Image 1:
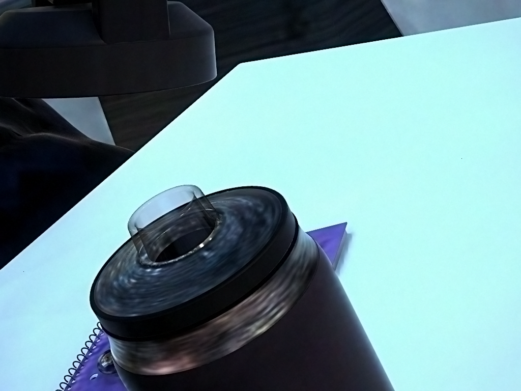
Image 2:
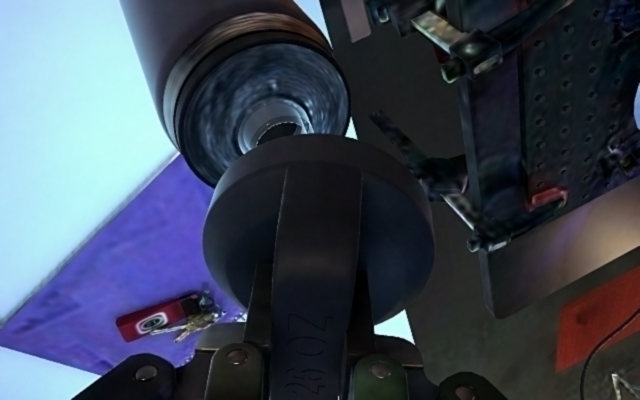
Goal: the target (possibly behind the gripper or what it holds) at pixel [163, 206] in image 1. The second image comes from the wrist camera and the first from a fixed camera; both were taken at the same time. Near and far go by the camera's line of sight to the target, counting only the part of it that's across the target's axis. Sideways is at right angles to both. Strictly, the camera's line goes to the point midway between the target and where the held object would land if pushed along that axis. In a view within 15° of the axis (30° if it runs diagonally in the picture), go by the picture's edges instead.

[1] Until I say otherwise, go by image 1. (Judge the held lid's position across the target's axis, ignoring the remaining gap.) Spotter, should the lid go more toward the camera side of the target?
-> Yes
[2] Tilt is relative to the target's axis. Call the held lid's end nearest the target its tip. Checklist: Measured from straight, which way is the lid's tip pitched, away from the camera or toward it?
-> The tip is pitched 7° toward the camera.
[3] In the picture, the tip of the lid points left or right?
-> left
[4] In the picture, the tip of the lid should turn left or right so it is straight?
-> right
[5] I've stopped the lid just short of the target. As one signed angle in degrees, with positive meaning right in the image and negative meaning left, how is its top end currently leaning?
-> 25°
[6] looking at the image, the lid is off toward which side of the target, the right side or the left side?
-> the right side
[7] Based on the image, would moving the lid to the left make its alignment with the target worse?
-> No
